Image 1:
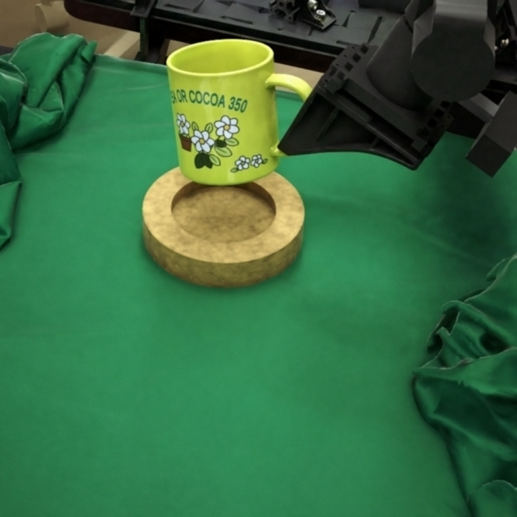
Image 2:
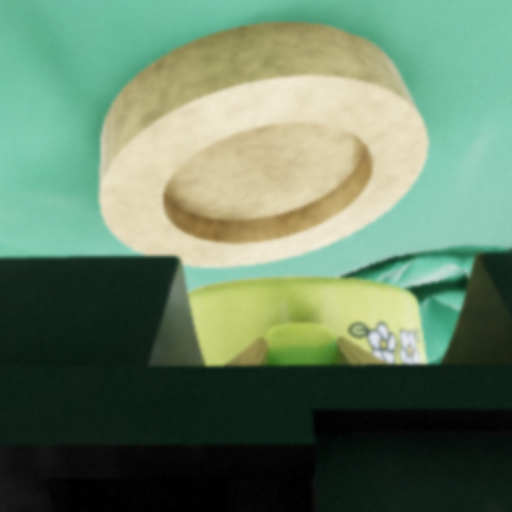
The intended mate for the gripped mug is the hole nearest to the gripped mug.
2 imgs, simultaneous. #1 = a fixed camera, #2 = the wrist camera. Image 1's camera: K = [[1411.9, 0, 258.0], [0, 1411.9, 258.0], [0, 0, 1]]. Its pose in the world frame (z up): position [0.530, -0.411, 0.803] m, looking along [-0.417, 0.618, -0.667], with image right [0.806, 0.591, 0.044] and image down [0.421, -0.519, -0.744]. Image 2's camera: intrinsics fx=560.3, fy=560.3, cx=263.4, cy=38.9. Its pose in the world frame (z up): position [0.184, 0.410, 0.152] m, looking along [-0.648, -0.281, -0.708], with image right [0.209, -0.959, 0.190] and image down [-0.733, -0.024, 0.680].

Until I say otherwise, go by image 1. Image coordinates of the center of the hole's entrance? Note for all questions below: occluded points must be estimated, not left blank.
(223, 208)
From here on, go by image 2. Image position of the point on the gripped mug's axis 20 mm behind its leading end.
(298, 363)
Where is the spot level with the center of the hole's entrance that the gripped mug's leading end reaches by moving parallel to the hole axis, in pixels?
(269, 184)
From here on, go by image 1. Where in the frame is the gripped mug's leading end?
(230, 165)
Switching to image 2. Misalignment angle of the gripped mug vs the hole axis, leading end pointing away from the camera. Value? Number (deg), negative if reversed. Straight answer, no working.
-11
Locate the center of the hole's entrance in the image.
(270, 190)
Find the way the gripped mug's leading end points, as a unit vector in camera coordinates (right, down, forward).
[0.00, -0.83, 0.56]
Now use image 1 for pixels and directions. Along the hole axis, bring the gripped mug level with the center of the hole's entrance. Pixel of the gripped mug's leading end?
(228, 209)
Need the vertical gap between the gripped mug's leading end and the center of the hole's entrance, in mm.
47.3 mm
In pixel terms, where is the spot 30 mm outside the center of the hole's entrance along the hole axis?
(224, 180)
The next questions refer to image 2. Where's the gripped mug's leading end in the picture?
(296, 299)
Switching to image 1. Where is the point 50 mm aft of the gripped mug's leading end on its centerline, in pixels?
(225, 109)
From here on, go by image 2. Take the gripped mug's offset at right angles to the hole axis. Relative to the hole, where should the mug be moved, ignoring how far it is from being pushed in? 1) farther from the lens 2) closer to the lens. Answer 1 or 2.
1
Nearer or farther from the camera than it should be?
nearer
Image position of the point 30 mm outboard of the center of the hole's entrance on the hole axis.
(286, 258)
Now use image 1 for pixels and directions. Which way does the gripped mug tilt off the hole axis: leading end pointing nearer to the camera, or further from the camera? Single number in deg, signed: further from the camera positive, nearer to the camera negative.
-15
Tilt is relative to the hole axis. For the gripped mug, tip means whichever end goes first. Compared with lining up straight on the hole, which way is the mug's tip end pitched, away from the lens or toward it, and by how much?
Toward the lens, 15°
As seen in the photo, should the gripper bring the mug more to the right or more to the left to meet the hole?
It should bring it more to the left.
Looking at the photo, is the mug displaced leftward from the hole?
No
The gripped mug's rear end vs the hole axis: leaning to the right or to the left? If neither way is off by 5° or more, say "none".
left
